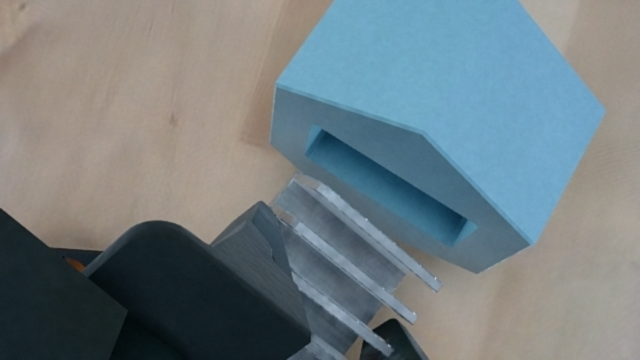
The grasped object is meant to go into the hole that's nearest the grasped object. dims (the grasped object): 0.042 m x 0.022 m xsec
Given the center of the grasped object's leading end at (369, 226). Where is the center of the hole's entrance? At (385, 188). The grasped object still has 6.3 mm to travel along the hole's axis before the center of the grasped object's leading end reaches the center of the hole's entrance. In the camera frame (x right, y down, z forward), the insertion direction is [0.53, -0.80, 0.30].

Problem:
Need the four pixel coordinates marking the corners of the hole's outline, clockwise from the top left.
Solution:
(312, 122), (479, 226), (450, 248), (303, 156)
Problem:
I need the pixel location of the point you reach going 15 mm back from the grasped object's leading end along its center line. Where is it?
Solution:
(331, 275)
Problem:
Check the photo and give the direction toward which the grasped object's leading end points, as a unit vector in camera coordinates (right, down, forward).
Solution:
[0.62, -0.78, 0.10]
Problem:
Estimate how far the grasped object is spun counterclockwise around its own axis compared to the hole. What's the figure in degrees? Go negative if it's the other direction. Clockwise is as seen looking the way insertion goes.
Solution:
-26
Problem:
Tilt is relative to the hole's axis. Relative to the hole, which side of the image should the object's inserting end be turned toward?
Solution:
Left
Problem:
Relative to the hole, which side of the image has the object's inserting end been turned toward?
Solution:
Right
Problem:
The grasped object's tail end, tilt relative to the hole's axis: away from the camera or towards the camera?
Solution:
Away
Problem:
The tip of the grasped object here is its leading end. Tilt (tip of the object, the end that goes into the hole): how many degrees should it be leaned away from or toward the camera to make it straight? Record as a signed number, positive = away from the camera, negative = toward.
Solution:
11°
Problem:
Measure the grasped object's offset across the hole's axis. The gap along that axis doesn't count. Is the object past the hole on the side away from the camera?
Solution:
Yes
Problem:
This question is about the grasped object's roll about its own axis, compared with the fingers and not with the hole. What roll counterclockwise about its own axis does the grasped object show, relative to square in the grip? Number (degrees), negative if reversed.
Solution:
-1
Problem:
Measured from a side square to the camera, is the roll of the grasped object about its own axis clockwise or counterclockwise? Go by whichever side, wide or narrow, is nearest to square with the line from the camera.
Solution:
Clockwise
